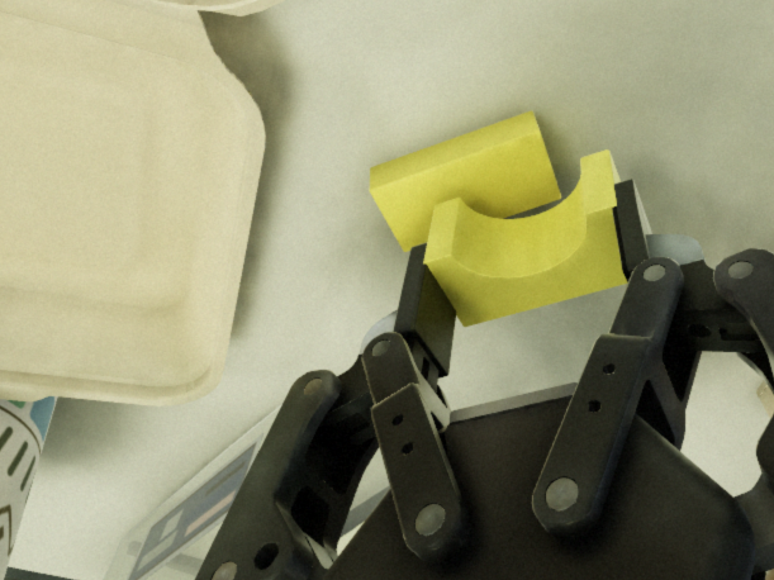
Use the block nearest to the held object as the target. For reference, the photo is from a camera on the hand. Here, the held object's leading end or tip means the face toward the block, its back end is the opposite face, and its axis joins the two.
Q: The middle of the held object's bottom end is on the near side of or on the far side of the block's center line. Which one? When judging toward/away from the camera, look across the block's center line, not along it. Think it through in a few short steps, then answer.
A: Leading end at x=534, y=212, block at x=468, y=195
Gap along the axis ≈ 12.6 mm
Pushed straight on, it lands at x=528, y=190
Its miss has a component of 8.8 px to the far side
Scale that way ≈ 2.42 px/mm
Offset = 8.8 / 2.42 = 3.6 mm
Answer: Far side

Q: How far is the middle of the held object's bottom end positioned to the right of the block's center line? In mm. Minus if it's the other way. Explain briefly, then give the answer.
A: Leading end at x=534, y=212, block at x=468, y=195
Gap along the axis ≈ 12.6 mm
Pushed straight on, it lands at x=528, y=190
Its miss has a component of 59.6 px right
Scale that way ≈ 2.95 px/mm
Offset = 59.6 / 2.95 = 20.2 mm
Answer: +20.2

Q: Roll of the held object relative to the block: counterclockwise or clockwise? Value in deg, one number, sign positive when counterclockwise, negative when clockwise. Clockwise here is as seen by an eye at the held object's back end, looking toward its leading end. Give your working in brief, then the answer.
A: Across its leading end, its midline runs from x=453, y=237 to x=622, y=185
Matched to the block, that would run from x=450, y=232 to x=624, y=191
So it's rolled about 5° counterclockwise
Answer: +5

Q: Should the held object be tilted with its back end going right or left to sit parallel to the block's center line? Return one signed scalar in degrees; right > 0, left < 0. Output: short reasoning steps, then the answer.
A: Leading end at x=534, y=212
20 mm back along its center line: x=534, y=251
If it were straight, that would be at x=545, y=250
The difference has a component of 11.2 px left
At about 3.28 px/mm, that's 11.2 / 3.28 = 3.4 mm
Its back end leans asin(3.4 / 20) = 10° that way, so its leading end points right
Answer: +10
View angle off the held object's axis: 36°
